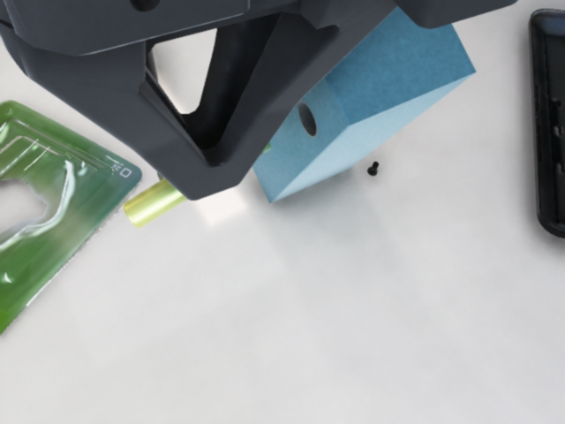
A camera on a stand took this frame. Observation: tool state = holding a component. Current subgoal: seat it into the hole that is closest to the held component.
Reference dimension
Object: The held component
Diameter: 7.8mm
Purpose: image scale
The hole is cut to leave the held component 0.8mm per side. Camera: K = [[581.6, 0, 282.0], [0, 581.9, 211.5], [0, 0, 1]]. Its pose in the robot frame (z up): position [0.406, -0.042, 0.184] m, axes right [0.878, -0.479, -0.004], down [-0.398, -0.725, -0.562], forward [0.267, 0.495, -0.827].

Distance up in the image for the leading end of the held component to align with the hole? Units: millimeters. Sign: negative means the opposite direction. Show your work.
Leading end at (267, 133), hole at (307, 119)
Gap along the axis ≈ 11.8 mm
Pushed straight in, it lands at (306, 117)
Its miss has a component of 2.2 px up in the image
Scale that way ≈ 3.81 px/mm
Offset = 2.2 / 3.81 = 0.6 mm
Final answer: -0.6
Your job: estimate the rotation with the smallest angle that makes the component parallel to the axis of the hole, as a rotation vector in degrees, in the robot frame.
[0, 16, 2]
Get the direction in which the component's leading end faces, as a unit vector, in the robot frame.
[0.96, -0.03, 0.28]
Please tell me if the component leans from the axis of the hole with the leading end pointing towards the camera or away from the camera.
towards
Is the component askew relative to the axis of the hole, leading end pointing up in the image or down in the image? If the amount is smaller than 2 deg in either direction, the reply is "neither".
up
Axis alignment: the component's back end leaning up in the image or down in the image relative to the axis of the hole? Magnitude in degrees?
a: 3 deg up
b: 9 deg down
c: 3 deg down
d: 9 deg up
b
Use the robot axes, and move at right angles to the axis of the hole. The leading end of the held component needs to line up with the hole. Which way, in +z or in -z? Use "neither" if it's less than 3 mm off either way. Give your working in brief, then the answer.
Move down in the image ≈ 0.6 mm, along [0.00, -0.78, -0.63]
Move away from the camera ≈ 0.1 mm, along [0.00, 0.63, -0.78]
z: 0.6 × -0.63 + 0.1 × -0.78 = -0.5 mm
Final answer: neither
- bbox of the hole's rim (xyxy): [298, 102, 316, 136]
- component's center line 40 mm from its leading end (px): (135, 213)
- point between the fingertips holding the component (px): (206, 176)
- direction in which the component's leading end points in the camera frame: [0.85, -0.52, 0.01]
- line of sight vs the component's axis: 87 deg
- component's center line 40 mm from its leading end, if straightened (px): (120, 193)
